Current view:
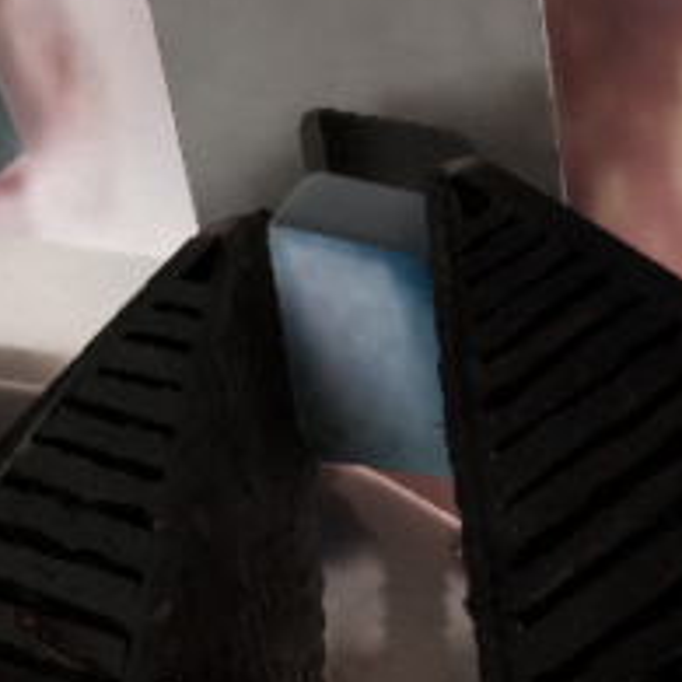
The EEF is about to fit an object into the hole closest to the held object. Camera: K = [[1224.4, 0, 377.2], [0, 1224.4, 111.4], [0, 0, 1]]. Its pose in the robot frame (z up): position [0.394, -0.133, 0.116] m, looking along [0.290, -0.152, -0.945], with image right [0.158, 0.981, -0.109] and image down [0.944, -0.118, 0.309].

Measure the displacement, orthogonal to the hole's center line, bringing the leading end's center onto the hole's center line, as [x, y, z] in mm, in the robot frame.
[0.0, 0.0, 0.0]
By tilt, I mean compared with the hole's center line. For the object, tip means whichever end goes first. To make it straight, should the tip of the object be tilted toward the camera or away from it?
The tip should be tilted 5.8° toward the camera.
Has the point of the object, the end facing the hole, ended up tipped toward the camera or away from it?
Away from it
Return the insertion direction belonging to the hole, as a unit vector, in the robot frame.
[0.00, 0.00, -1.00]
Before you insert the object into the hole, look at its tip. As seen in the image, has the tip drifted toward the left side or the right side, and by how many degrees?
The right side, 3.3 degrees
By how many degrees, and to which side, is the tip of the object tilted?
3.3° to the right
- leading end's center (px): [396, 281]
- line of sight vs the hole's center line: 24.0 degrees
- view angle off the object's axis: 21.0 degrees
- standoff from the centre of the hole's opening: 10.9 mm
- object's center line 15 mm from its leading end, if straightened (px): [376, 374]
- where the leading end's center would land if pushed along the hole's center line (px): [407, 229]
